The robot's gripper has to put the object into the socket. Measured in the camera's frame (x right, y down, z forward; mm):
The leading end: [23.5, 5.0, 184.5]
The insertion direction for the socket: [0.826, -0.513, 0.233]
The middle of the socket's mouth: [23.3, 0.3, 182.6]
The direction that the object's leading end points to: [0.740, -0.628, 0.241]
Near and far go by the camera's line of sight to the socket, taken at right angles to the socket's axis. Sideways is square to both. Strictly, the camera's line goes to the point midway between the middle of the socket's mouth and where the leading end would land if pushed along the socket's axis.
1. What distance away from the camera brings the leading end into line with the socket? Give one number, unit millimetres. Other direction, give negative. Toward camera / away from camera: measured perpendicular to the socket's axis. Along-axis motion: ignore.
-2.7
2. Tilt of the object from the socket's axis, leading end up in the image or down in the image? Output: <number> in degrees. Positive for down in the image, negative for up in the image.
-8
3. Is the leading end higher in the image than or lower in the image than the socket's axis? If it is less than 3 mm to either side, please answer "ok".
Lower
